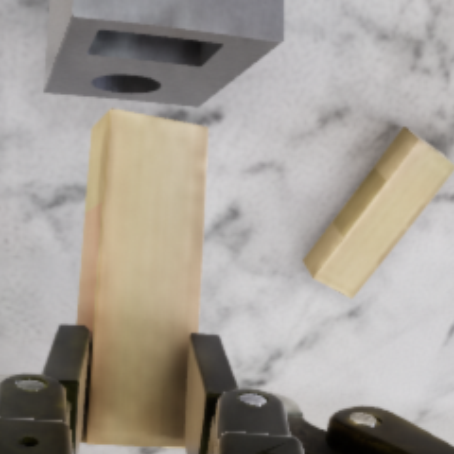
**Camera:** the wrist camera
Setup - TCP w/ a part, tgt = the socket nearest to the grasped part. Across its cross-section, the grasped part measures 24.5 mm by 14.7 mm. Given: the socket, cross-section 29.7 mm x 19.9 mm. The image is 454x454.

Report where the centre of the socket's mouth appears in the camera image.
(153, 48)

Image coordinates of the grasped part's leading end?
(149, 126)

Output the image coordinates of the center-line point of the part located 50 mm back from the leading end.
(136, 337)

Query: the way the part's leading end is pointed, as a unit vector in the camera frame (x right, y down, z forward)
[0.07, -0.99, 0.10]

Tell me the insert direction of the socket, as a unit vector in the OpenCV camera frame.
[0.05, -1.00, -0.03]

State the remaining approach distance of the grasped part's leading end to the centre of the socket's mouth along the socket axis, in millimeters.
19.6 mm

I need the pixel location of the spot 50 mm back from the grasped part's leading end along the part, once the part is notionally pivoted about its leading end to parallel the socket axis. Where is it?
(139, 338)

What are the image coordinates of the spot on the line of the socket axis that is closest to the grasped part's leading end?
(149, 126)

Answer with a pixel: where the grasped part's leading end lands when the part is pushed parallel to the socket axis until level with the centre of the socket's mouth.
(153, 48)

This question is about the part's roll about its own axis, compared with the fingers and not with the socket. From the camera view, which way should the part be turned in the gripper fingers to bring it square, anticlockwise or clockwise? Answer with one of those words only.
anticlockwise

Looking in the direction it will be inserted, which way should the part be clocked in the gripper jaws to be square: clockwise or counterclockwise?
Counterclockwise

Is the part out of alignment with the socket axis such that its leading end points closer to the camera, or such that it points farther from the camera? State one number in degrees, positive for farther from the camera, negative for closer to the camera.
7

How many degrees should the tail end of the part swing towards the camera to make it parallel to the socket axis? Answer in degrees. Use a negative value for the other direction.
-7

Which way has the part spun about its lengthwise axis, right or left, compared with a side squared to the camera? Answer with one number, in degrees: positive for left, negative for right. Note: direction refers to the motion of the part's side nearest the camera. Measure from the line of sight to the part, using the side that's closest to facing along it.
-20

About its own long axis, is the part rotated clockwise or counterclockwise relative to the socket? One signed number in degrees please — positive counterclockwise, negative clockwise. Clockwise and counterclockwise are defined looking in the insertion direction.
-8

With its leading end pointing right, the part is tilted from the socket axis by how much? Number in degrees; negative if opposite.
1
